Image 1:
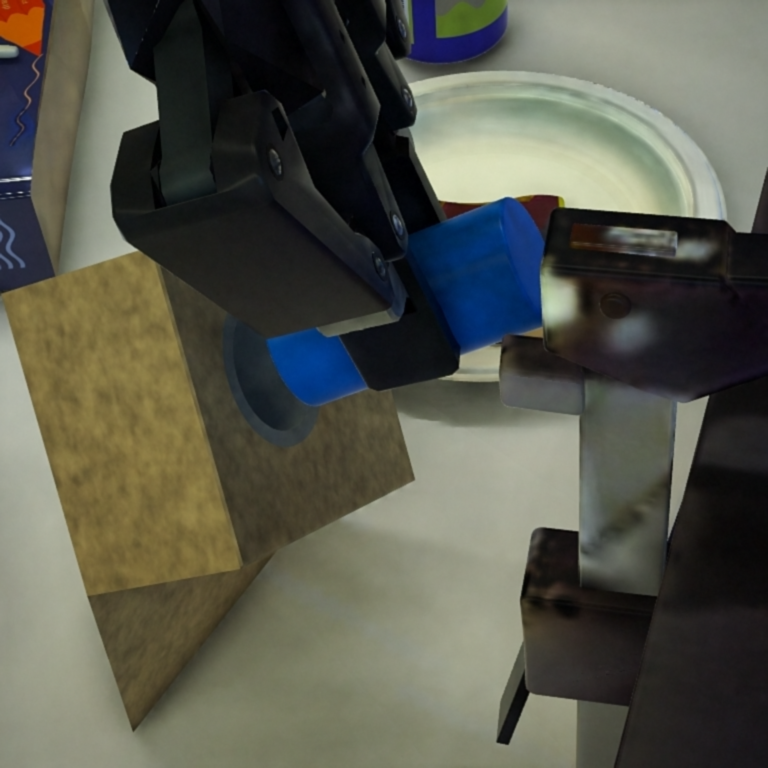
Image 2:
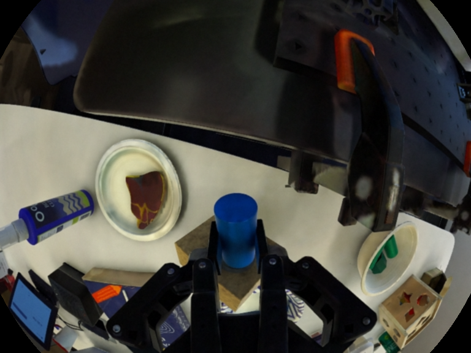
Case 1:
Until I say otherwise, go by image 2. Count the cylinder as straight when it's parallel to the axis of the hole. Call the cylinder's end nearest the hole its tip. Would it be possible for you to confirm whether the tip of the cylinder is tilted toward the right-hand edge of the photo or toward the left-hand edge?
It is tilted toward the right-hand edge.
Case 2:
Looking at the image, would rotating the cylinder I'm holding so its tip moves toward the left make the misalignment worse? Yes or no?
No
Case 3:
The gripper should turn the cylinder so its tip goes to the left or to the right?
So the tip goes to the left.
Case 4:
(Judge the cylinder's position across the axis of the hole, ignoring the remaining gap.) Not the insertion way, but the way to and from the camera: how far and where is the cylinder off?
4.9 mm too close to the camera
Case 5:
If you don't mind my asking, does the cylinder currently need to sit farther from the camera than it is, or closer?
farther
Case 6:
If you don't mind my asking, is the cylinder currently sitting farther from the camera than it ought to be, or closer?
closer
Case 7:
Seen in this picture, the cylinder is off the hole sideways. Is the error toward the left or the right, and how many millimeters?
Toward the right, 2.8 mm
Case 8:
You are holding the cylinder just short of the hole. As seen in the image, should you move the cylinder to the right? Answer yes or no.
No
